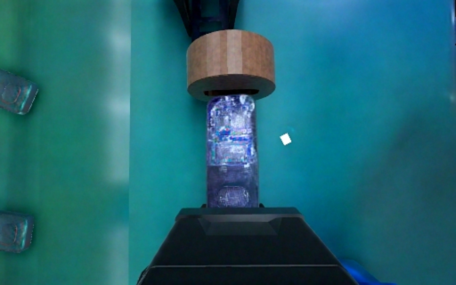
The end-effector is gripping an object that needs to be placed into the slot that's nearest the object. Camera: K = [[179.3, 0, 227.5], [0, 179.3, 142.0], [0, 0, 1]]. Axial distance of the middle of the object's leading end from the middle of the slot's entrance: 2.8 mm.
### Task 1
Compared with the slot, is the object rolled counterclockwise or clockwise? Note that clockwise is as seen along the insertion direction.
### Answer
Counterclockwise

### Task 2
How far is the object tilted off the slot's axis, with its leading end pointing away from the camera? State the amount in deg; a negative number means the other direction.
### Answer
6

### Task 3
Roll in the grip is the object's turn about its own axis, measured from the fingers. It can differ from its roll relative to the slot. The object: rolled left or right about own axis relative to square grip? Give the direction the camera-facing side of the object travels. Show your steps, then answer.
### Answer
Across its leading end, its midline runs from [213, 97] to [249, 94]
Square in the fingers, that would run from [213, 96] to [248, 96]
So it's rolled about 9° left
So: Left
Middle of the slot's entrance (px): [231, 92]
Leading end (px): [231, 96]
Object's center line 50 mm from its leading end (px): [231, 147]
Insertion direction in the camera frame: [-0.02, -1.00, 0.04]
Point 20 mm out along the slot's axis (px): [231, 113]
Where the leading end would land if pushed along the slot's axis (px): [230, 93]
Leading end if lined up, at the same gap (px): [231, 95]
